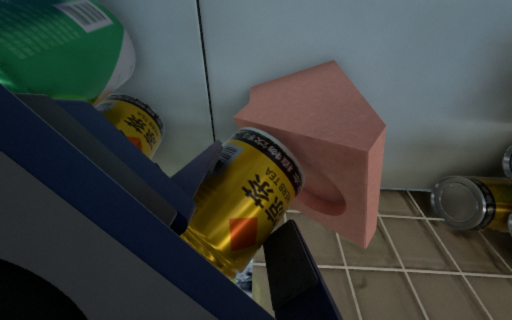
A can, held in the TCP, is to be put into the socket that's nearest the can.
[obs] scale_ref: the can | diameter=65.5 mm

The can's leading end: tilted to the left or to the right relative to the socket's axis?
Left
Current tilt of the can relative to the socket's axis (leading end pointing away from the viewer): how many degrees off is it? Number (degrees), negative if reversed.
+2
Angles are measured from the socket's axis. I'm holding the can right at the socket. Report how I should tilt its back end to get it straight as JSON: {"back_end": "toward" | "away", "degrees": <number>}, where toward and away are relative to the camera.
{"back_end": "away", "degrees": 2}
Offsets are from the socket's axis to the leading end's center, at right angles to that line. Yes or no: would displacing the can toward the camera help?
No
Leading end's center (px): (268, 160)
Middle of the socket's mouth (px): (303, 186)
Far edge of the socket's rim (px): (291, 195)
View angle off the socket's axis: 66°
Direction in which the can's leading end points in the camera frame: [0.62, -0.68, 0.39]
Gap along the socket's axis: 6 mm
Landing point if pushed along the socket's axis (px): (273, 155)
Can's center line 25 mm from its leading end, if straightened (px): (246, 184)
